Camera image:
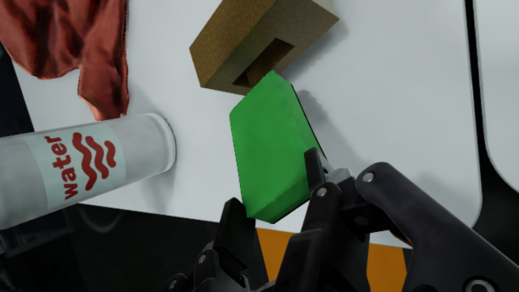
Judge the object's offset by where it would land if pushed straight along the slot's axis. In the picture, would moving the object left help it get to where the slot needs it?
No

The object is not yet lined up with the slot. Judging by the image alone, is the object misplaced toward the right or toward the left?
Toward the left

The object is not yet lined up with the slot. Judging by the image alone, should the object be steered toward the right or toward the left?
Toward the right

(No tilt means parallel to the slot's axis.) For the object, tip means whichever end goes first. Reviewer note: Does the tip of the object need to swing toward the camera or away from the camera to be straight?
The tip needs to swing 24° toward the camera.

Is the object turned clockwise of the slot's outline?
Yes.

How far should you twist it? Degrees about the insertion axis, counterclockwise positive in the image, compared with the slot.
+7

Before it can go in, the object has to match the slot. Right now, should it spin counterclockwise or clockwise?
counterclockwise

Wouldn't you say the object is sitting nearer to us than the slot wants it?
No

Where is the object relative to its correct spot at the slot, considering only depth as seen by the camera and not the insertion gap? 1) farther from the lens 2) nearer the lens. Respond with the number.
1

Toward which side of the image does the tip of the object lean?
Right
